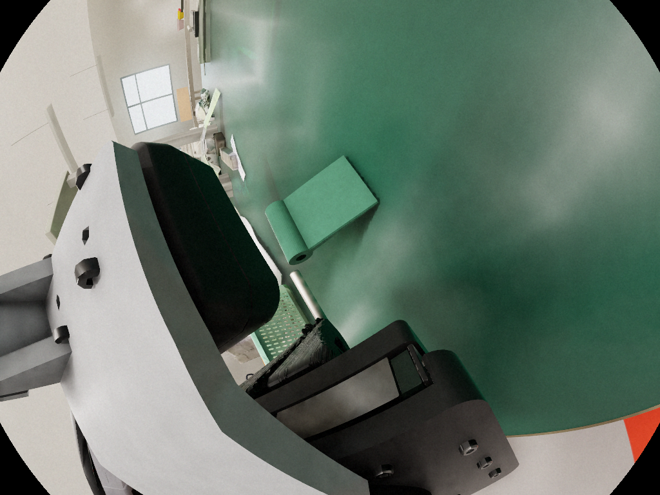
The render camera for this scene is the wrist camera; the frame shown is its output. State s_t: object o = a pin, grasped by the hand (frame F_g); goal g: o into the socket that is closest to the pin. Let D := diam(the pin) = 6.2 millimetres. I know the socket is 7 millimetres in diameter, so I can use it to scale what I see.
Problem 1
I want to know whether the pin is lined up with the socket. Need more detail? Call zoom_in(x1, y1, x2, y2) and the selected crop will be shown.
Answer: zoom_in(240, 230, 340, 330)
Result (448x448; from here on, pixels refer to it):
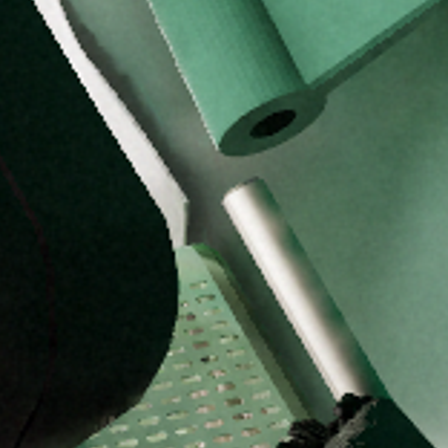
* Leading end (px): [240, 186]
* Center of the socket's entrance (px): [273, 124]
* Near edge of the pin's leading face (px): [238, 183]
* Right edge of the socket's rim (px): [296, 112]
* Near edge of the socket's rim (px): [269, 115]
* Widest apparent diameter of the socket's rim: 51 px
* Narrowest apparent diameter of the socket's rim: 19 px
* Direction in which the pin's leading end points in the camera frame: [-0.51, -0.84, 0.16]
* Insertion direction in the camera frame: [-0.46, -0.81, 0.35]
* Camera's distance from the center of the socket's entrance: 15.4 cm
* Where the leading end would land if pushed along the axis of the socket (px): [221, 146]
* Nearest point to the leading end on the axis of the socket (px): [293, 163]

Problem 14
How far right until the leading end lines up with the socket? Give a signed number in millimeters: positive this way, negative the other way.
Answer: 7.6

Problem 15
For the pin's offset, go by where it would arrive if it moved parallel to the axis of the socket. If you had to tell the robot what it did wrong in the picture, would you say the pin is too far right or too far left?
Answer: I'd say it's too far left.

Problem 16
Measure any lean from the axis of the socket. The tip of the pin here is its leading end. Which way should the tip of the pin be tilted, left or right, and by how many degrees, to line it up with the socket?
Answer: Right, 3 degrees

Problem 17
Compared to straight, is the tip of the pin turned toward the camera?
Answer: Yes

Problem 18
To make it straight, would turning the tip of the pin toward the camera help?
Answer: No
